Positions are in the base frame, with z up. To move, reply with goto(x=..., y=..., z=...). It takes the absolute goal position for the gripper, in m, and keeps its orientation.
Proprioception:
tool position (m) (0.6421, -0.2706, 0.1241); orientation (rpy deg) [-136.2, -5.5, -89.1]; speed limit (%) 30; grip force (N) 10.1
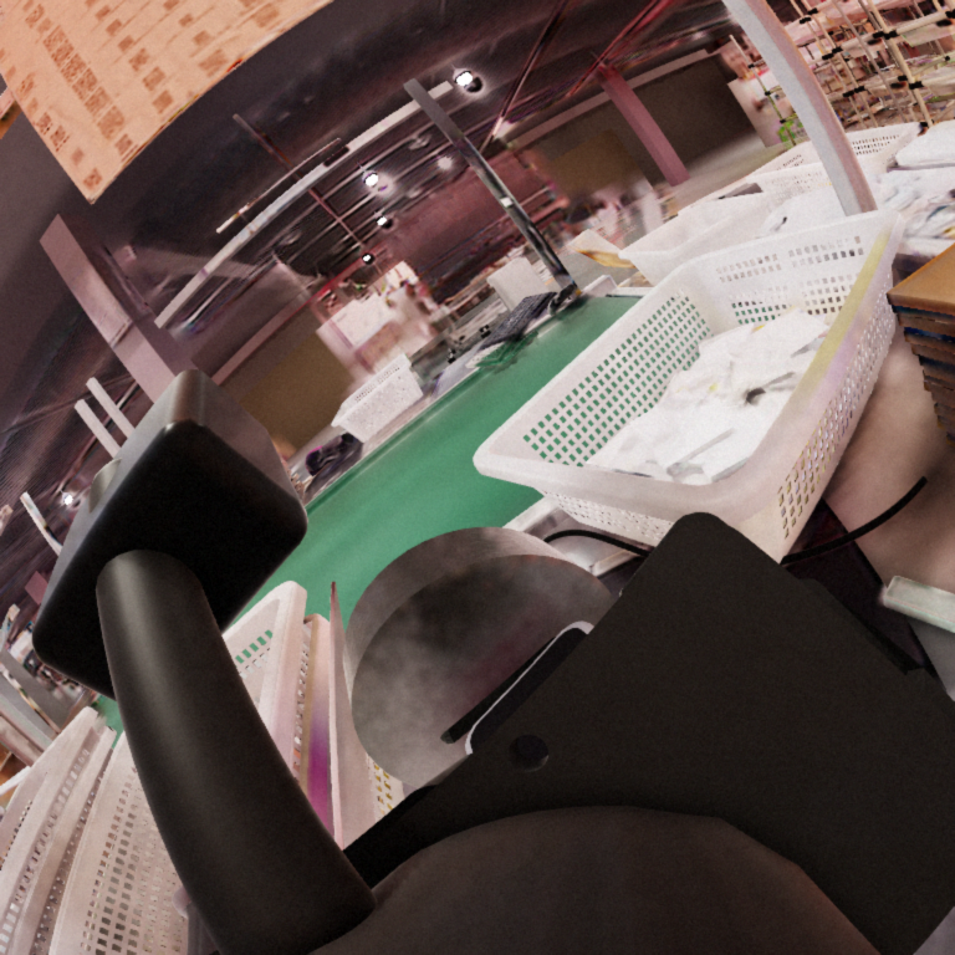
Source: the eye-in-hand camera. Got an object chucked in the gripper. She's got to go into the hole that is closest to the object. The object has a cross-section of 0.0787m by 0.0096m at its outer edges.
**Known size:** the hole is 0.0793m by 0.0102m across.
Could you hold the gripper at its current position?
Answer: goto(x=0.6421, y=-0.2706, z=0.1241)
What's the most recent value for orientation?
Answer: [-136.2, -5.5, -89.1]
